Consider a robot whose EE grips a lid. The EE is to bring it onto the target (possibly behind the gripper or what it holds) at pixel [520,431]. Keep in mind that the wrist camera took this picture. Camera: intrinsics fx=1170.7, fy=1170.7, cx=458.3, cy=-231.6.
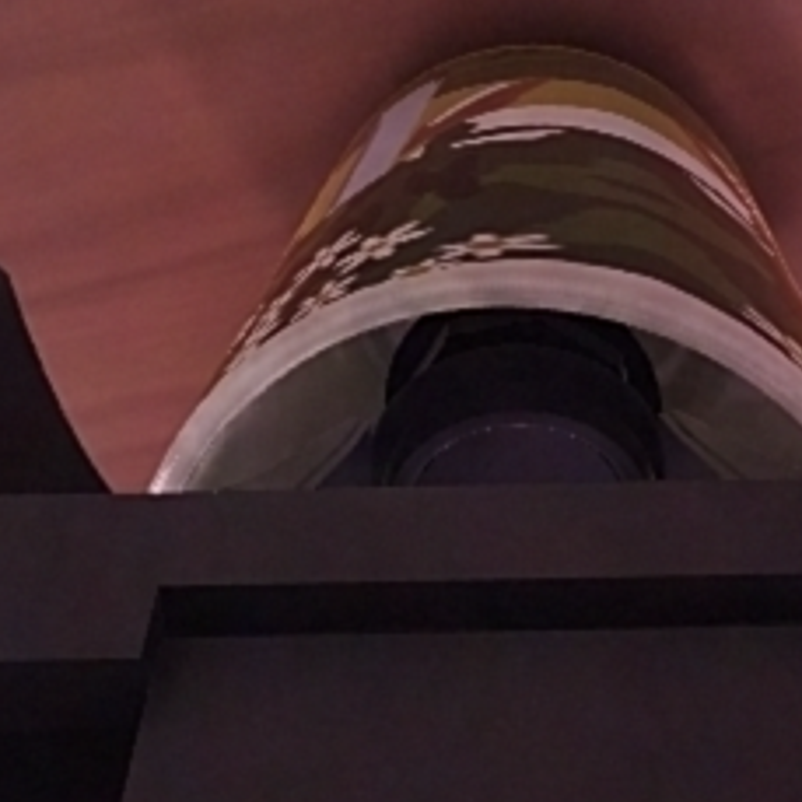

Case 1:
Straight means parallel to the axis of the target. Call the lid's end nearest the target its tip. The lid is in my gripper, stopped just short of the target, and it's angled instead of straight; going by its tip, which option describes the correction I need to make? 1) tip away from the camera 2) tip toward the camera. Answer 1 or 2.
1
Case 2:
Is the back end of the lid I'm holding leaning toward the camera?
No.
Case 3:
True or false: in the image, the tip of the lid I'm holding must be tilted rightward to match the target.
True
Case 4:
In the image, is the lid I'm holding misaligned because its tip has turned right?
No
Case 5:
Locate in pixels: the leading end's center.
x=516, y=466
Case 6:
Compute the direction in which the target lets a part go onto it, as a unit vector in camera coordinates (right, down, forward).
[0.09, -0.12, 0.99]
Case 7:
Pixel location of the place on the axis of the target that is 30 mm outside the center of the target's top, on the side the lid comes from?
x=509, y=637
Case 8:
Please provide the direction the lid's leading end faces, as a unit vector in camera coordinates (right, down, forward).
[0.01, -0.27, 0.96]
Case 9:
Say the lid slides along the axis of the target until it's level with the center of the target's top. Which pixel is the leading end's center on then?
x=518, y=439
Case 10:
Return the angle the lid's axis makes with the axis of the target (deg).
10
